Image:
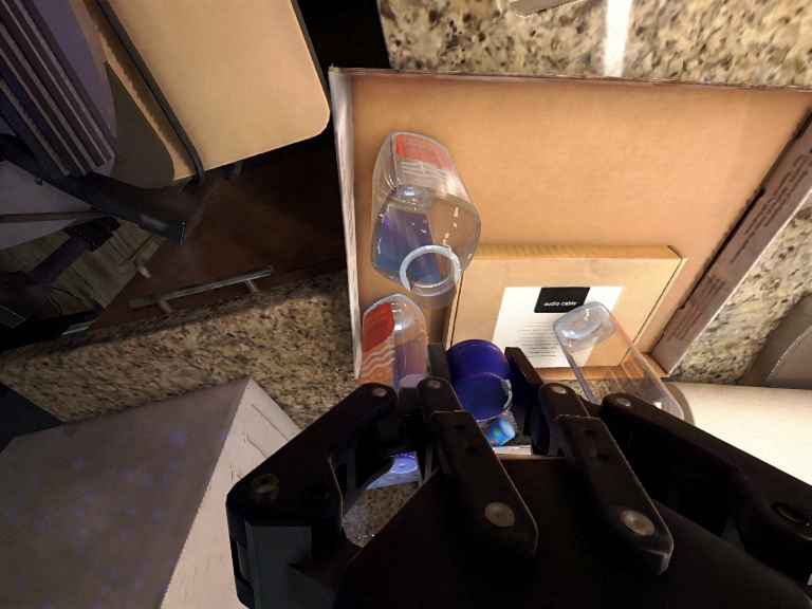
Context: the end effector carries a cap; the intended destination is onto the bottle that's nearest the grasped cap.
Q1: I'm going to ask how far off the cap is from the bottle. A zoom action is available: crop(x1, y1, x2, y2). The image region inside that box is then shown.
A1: crop(360, 270, 570, 480)
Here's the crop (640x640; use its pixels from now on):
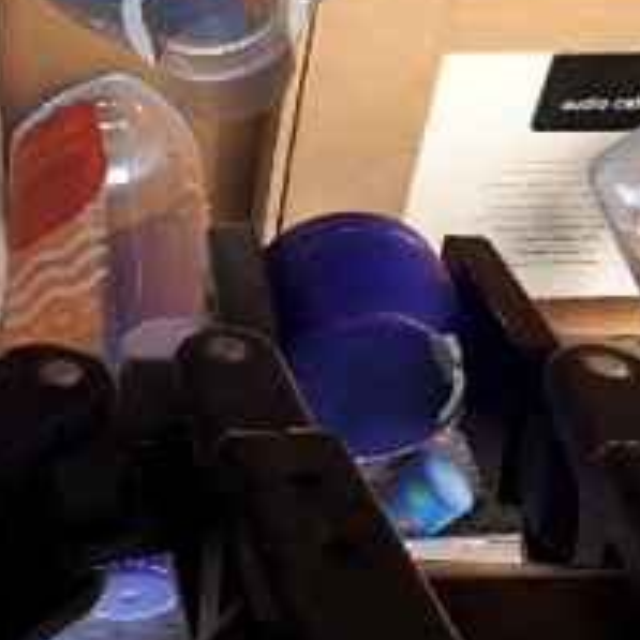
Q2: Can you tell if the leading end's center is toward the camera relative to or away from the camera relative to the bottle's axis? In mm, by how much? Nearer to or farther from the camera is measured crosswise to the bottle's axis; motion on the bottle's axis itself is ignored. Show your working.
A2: Leading end at (342, 287), bottle at (227, 71)
Gap along the axis ≈ 36.9 mm
Pushed straight on, it lands at (301, 126)
Its miss has a component of 69.1 px away from the camera
Scale that way ≈ 4.46 px/mm
Offset = 69.1 / 4.46 = 15.5 mm
=> Away, 15.5 mm
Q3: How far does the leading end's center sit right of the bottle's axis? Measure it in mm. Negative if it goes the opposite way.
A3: 10.2
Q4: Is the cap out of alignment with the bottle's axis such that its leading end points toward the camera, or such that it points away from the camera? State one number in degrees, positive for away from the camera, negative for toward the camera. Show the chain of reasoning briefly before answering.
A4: If it were straight, the cap would be seen about 51° from end-on
It's seen about 42° from end-on
Its rear end leans 51 - 42 = 9° toward the camera, so its leading end points away from the camera
=> 9
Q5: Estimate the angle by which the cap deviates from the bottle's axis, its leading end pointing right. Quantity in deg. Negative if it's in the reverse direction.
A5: 1
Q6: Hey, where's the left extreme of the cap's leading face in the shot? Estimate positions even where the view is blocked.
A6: (245, 305)
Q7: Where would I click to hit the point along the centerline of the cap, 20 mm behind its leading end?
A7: (365, 386)
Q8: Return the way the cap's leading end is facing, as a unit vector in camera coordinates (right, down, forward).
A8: [0.00, -0.52, 0.85]
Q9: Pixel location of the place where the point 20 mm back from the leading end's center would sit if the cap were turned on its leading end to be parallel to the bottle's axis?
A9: (371, 400)
